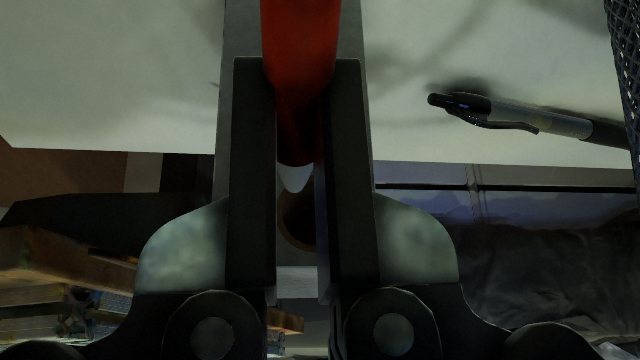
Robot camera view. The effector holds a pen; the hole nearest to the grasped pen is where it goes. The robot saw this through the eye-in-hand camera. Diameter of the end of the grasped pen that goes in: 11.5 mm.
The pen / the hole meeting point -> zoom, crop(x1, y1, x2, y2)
crop(140, 60, 390, 310)
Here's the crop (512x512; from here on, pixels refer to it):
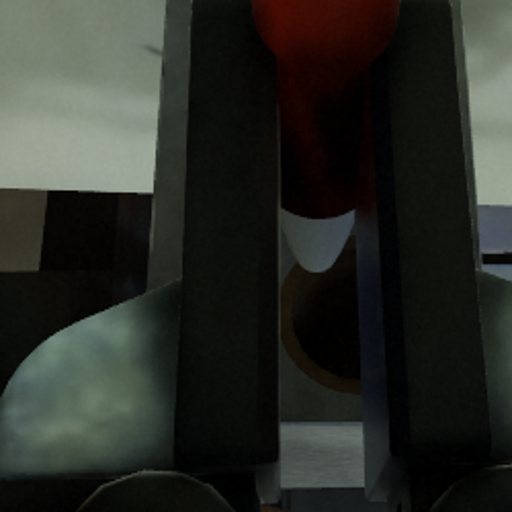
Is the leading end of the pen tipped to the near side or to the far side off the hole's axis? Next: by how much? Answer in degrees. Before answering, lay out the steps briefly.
Leading end at (316, 257)
30 mm back along its center line: (321, 75)
If it were straight, that would be at (320, 120)
The difference has a component of 47.9 px to the far side
At about 10.4 px/mm, that's 47.9 / 10.4 = 4.6 mm
Its rear end leans asin(4.6 / 30) = 9° that way, so its leading end points to the near side
=> 9° to the near side
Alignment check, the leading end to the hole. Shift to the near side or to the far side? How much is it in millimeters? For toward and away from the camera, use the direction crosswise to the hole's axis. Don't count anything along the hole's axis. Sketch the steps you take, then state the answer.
Leading end at (316, 257), hole at (360, 312)
Gap along the axis ≈ 12.9 mm
Pushed straight in, it lands at (314, 296)
Its miss has a component of 11.3 px to the far side
Scale that way ≈ 7.67 px/mm
Offset = 11.3 / 7.67 = 1.5 mm
=> 1.5 mm to the near side
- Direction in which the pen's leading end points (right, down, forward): [-0.06, 0.52, 0.85]
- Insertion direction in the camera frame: [-0.06, 0.38, 0.92]
